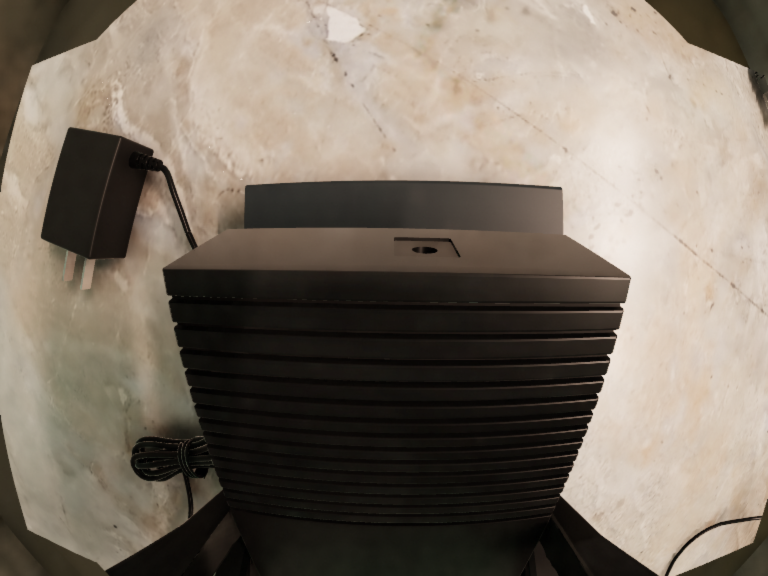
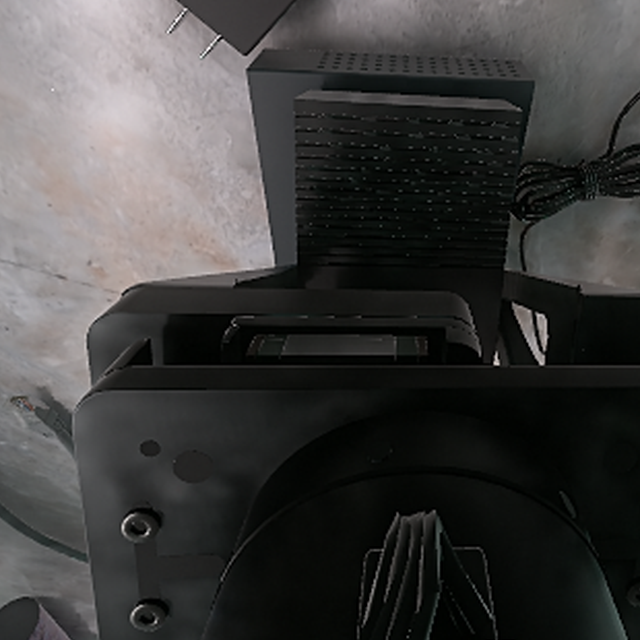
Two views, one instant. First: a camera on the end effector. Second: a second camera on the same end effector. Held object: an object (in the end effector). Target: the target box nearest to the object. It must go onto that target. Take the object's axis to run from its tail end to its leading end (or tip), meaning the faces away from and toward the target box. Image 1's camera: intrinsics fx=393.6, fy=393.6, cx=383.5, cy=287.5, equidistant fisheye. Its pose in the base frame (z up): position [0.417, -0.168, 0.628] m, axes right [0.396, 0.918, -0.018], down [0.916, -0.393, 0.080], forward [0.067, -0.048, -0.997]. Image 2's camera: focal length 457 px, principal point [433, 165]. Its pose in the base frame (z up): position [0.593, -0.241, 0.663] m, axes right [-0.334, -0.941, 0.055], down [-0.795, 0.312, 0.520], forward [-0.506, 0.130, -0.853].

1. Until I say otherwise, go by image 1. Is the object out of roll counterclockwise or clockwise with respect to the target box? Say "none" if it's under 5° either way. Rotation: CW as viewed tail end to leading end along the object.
none
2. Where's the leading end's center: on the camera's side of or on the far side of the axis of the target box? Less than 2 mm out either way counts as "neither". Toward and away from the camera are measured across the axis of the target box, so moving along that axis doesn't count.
far side
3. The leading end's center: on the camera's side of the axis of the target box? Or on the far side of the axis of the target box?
far side
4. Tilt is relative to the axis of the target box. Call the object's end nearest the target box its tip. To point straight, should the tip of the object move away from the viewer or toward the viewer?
away
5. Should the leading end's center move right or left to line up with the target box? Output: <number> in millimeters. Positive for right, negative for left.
4.3
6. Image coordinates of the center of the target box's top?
[403, 432]
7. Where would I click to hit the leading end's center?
[390, 486]
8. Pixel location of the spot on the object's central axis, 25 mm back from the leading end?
[389, 563]
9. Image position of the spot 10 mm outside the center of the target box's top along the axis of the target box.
[404, 447]
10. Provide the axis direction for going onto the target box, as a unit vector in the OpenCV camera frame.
[0.02, -0.08, 1.00]
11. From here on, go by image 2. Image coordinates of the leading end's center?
[399, 277]
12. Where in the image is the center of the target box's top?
[390, 249]
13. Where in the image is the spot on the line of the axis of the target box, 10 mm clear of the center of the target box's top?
[389, 266]
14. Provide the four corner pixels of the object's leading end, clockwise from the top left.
[310, 89], [503, 99], [470, 425], [312, 427]
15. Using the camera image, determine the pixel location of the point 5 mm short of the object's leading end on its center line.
[400, 284]
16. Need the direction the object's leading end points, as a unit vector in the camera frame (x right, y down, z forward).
[-0.08, -0.26, 0.96]
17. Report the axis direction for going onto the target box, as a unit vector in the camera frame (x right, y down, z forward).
[-0.05, -0.52, 0.85]
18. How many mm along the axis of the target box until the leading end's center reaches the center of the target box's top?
22.5 mm
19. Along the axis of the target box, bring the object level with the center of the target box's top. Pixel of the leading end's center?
[400, 239]
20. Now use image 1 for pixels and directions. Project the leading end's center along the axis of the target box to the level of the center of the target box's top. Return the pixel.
[391, 449]
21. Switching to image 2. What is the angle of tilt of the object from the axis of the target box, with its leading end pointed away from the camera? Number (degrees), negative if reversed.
16
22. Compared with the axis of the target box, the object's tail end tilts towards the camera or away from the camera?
towards
